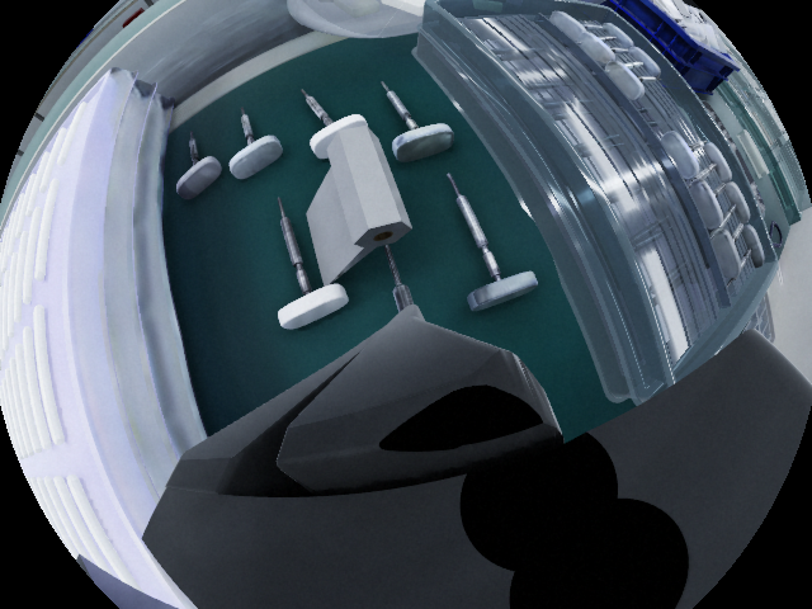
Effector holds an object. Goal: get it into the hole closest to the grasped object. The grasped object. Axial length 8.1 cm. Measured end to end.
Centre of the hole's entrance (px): (383, 236)
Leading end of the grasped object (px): (386, 245)
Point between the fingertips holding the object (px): (411, 328)
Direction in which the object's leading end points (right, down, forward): [-0.29, -0.90, 0.31]
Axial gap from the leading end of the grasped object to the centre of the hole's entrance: 2.8 mm

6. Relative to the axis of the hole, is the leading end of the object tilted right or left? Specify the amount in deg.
0°

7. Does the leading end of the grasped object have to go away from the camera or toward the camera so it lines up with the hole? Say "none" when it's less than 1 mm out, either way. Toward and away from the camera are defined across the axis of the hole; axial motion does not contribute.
Toward

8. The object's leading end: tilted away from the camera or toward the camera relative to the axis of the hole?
Away

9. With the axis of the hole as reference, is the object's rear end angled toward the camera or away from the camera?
Toward
